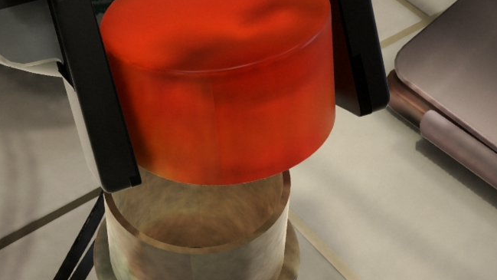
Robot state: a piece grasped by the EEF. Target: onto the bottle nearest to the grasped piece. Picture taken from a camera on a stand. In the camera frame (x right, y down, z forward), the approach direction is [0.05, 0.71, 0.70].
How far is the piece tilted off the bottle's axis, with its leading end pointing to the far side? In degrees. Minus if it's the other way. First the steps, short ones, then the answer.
If it were straight, the piece would be seen about 44° from end-on
It's seen about 55° from end-on
Its rear end leans 55 - 44 = 11° to the far side, so its leading end points to the near side
Answer: -11
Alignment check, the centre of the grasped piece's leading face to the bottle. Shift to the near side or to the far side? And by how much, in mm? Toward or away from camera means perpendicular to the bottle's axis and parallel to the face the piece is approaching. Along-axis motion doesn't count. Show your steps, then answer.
Leading end at (225, 118), bottle at (196, 177)
Gap along the axis ≈ 10.4 mm
Pushed straight on, it lands at (224, 154)
Its miss has a component of 24.4 px to the far side
Scale that way ≈ 3.69 px/mm
Offset = 24.4 / 3.69 = 6.6 mm
Answer: 6.6 mm to the near side
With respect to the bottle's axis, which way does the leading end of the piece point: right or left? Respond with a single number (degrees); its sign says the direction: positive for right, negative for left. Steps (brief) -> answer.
Leading end at (225, 118)
20 mm back along its center line: (215, 31)
If it were straight, that would be at (227, 42)
The difference has a component of 12.4 px left
At about 5.4 px/mm, that's 12.4 / 5.4 = 2.3 mm
Its rear end leans asin(2.3 / 20) = 7° that way, so its leading end points right
Answer: 7
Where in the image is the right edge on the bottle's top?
(291, 179)
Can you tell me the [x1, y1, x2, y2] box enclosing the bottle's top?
[102, 111, 290, 254]
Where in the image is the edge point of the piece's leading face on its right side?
(335, 109)
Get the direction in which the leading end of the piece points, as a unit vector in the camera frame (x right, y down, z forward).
[0.15, 0.83, 0.54]
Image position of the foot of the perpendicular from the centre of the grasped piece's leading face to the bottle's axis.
(195, 142)
